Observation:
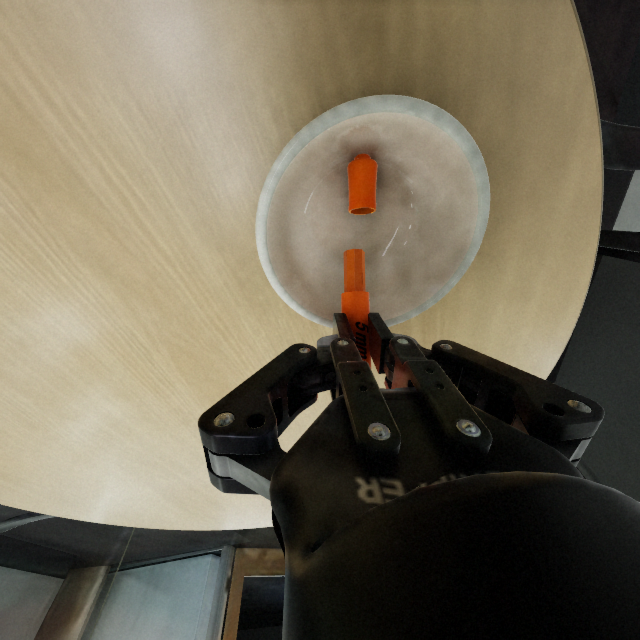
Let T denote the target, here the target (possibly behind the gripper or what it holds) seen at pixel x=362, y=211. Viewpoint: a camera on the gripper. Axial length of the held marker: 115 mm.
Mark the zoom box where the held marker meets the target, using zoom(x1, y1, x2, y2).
zoom(280, 160, 420, 300)
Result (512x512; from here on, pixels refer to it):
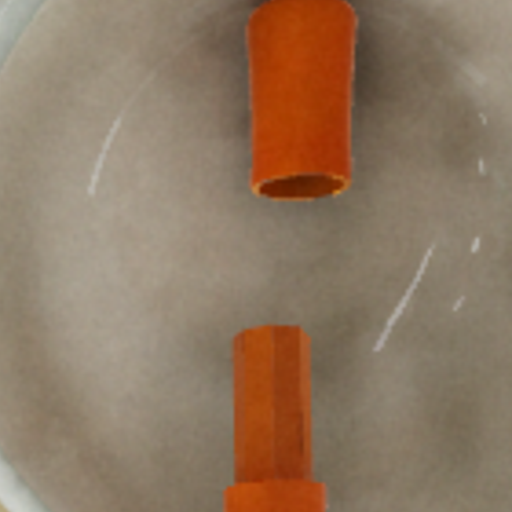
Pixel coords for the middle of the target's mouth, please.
[300, 187]
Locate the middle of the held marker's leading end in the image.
[270, 336]
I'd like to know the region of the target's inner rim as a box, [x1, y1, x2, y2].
[258, 175, 344, 198]
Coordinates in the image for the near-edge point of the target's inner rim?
[301, 175]
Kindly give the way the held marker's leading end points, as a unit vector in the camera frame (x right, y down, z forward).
[-0.01, -1.00, 0.07]
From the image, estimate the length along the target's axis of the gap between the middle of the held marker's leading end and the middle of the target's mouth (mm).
26
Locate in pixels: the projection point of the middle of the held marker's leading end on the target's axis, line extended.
[300, 337]
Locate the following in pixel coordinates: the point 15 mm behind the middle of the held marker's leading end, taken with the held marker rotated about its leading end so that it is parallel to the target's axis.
[270, 422]
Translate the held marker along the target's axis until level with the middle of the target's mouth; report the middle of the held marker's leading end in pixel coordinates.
[270, 185]
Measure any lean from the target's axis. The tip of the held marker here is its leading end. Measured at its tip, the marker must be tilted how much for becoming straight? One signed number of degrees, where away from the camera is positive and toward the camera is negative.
-11°
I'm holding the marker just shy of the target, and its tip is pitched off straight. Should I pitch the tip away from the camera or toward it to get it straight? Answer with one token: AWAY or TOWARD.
TOWARD
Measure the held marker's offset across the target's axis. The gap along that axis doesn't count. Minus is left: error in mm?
-5 mm
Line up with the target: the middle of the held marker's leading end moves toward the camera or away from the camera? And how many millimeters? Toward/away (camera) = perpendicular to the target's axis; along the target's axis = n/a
Unclear from this view: somewhere between 4 mm toward and 6 mm away. I'd look again from closer, or from another side.
